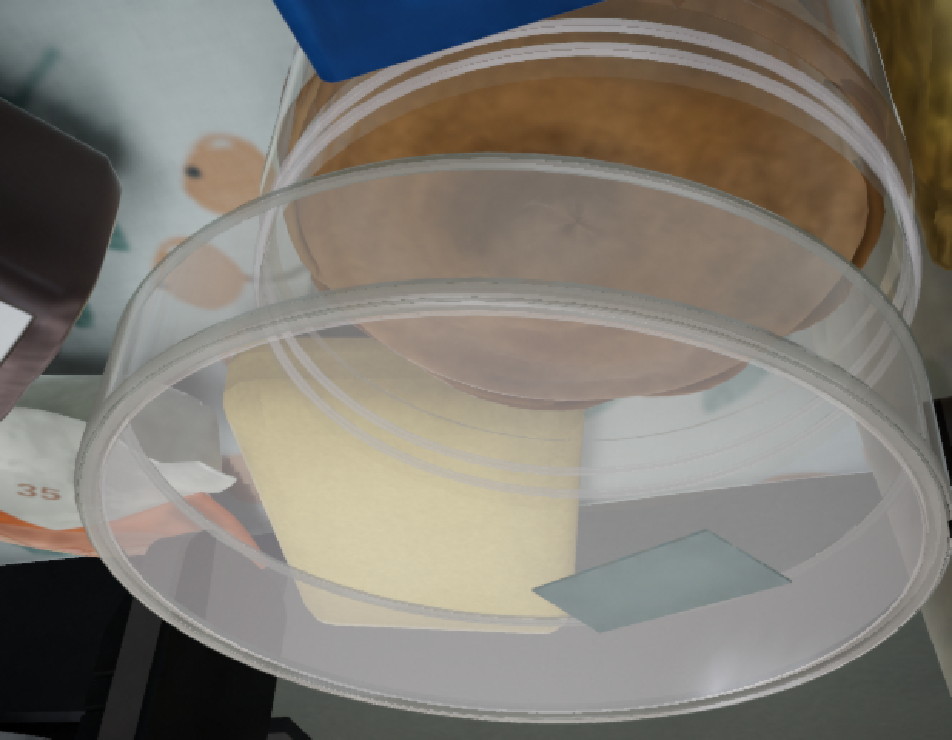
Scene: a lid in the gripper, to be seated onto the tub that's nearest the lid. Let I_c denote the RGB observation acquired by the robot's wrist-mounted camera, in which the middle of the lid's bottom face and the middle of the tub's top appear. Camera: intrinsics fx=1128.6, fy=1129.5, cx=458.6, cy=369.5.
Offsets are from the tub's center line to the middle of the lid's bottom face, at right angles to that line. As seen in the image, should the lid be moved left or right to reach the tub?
Right

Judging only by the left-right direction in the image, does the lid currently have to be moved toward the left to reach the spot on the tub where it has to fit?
No

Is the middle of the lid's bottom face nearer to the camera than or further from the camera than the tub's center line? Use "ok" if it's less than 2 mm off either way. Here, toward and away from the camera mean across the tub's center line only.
nearer

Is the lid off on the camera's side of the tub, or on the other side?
the camera's side

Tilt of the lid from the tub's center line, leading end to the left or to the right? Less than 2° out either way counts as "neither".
neither

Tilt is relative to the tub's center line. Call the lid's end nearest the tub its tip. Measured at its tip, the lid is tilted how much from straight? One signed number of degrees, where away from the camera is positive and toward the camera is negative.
-2°

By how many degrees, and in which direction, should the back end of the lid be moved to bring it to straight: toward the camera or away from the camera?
2°, toward the camera
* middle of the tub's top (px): [576, 323]
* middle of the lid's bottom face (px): [509, 448]
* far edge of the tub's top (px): [567, 500]
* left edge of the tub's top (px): [255, 316]
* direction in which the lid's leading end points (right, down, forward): [0.07, -0.80, 0.60]
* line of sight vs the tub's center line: 49°
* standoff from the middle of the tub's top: 24.2 mm
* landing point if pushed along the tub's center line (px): [517, 282]
